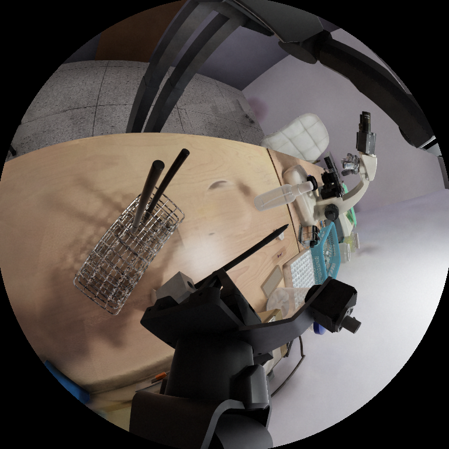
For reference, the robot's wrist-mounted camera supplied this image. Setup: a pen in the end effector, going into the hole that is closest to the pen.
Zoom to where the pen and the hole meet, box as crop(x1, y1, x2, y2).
crop(140, 250, 240, 350)
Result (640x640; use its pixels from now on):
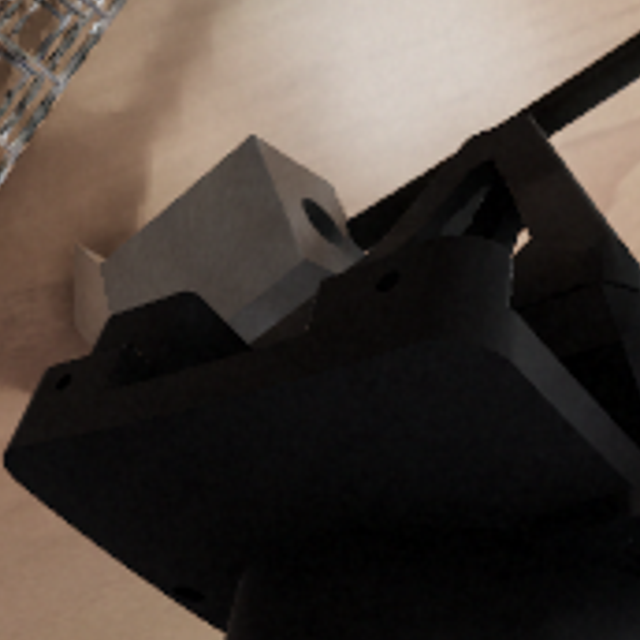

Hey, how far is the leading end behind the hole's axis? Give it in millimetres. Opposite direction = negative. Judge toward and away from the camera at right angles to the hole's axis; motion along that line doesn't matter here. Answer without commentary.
6.7

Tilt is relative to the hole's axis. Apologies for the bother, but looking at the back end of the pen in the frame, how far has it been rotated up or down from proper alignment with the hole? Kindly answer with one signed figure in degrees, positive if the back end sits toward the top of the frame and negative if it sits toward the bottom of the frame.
-8°

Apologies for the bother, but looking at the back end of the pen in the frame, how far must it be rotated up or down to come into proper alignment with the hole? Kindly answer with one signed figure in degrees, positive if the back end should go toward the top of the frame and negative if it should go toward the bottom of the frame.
+8°

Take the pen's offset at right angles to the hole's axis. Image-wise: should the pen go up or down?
Up

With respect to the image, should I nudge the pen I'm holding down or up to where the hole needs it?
up
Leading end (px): (355, 237)
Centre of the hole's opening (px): (323, 222)
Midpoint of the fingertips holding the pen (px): (511, 146)
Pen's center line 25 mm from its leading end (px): (458, 174)
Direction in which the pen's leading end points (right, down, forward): [-0.83, 0.55, -0.06]

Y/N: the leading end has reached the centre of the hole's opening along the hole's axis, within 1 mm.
Yes
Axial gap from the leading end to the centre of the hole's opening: 1.0 mm
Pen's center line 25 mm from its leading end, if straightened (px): (447, 161)
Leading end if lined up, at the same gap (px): (326, 219)
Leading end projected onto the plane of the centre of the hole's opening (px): (352, 240)
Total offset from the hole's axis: 9.2 mm
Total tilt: 8°
